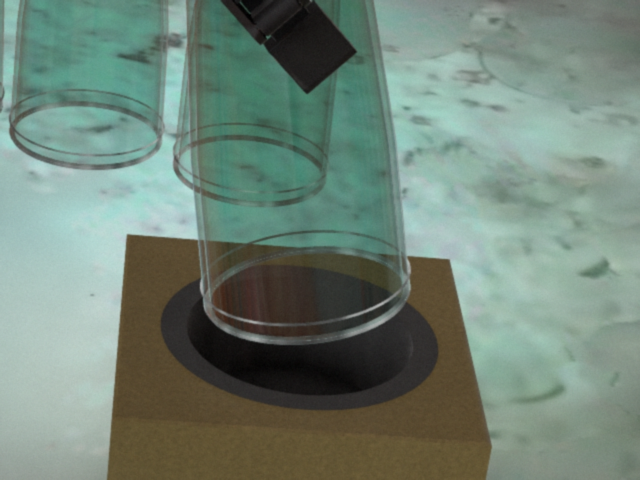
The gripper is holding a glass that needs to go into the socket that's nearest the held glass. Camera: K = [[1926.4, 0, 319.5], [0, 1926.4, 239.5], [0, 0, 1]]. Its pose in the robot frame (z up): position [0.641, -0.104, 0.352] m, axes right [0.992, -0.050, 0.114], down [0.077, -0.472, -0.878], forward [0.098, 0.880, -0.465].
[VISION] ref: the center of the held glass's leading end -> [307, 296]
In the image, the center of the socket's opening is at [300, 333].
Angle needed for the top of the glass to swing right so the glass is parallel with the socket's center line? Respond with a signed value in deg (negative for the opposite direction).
11
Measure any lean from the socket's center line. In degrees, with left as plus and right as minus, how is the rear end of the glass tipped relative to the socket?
+11°
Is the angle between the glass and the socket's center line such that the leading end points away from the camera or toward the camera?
Toward
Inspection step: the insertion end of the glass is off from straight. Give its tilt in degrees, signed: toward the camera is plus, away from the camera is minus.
2°
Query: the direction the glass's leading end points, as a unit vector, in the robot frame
[0.19, -0.06, -0.98]
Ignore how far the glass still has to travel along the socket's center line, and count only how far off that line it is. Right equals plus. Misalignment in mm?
1 mm
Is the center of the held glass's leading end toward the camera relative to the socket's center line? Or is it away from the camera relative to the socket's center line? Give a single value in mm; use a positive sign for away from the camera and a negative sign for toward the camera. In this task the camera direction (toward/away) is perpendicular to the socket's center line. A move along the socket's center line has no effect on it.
4
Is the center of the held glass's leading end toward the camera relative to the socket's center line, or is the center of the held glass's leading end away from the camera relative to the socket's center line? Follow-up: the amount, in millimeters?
Away, 4 mm
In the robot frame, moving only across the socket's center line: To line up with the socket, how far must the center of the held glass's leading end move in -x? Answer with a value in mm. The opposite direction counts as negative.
1
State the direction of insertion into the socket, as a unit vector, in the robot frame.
[0.00, 0.00, -1.00]
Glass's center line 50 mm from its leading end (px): [293, 147]
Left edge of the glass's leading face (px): [204, 301]
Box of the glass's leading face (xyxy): [204, 251, 410, 345]
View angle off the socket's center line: 59°
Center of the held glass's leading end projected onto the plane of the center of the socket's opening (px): [303, 327]
